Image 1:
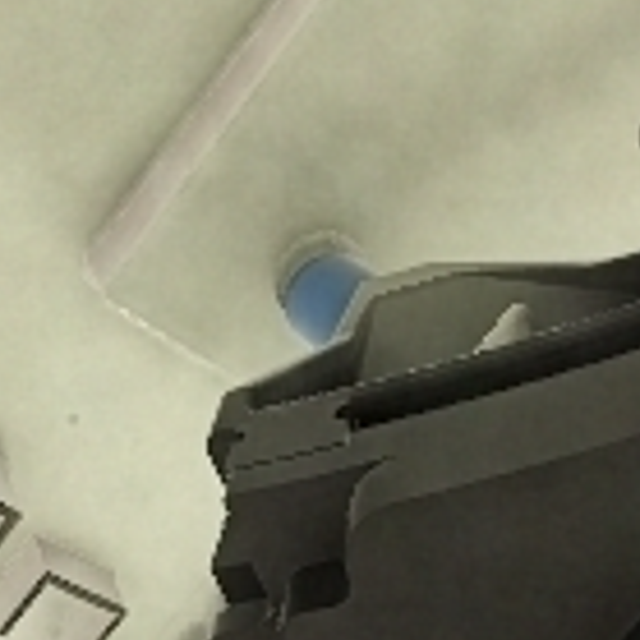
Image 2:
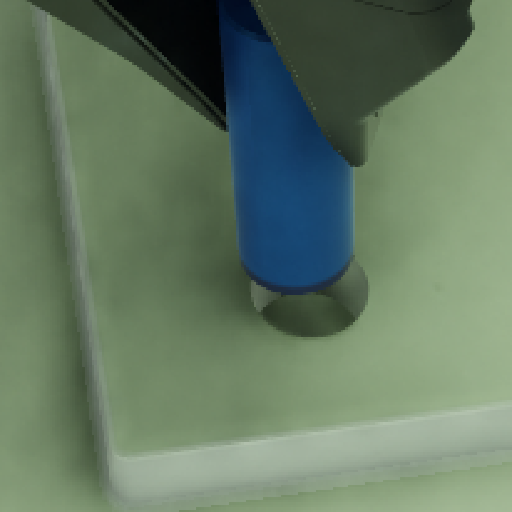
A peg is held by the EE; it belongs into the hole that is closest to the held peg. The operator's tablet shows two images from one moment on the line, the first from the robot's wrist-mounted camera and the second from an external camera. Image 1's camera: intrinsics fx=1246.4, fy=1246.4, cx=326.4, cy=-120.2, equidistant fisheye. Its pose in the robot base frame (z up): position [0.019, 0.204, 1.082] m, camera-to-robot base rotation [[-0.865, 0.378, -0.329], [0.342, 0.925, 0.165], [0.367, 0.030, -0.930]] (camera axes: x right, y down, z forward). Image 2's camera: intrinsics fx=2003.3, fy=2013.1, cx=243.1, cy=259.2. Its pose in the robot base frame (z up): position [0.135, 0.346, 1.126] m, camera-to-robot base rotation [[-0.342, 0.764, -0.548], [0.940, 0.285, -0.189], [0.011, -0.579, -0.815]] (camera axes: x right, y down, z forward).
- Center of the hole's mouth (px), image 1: (320, 277)
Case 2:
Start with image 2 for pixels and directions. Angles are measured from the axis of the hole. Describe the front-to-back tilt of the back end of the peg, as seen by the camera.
Leaning away from the camera
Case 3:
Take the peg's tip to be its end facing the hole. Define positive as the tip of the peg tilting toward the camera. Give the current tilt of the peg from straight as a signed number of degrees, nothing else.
3
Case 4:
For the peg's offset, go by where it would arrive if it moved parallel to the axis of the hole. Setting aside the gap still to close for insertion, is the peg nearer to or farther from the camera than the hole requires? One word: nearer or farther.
nearer
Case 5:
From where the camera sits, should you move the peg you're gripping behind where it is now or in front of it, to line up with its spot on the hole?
Behind
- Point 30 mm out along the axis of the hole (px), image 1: (391, 339)
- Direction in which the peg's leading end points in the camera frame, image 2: [0.06, 0.62, 0.78]
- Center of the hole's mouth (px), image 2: (309, 287)
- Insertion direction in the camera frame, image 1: [-0.37, -0.03, 0.93]
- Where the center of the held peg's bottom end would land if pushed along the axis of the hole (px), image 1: (305, 277)
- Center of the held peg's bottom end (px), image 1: (329, 299)
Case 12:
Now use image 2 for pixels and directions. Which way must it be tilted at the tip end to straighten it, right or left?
left
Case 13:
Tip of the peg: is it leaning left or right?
Right.
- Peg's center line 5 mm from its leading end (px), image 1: (340, 307)
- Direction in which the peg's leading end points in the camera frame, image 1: [-0.36, 0.05, 0.93]
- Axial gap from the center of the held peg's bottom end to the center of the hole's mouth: 11.5 mm
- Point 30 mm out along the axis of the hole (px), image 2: (318, 156)
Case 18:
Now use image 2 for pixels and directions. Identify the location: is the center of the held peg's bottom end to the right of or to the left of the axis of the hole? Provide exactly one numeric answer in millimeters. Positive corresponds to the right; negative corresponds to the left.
-2.2
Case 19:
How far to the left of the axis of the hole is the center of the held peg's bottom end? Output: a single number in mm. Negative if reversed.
2.2
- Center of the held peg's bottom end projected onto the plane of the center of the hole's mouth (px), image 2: (293, 297)
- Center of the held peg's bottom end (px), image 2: (296, 250)
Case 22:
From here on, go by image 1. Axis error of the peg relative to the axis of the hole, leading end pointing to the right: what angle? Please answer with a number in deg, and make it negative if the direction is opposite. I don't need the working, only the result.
0
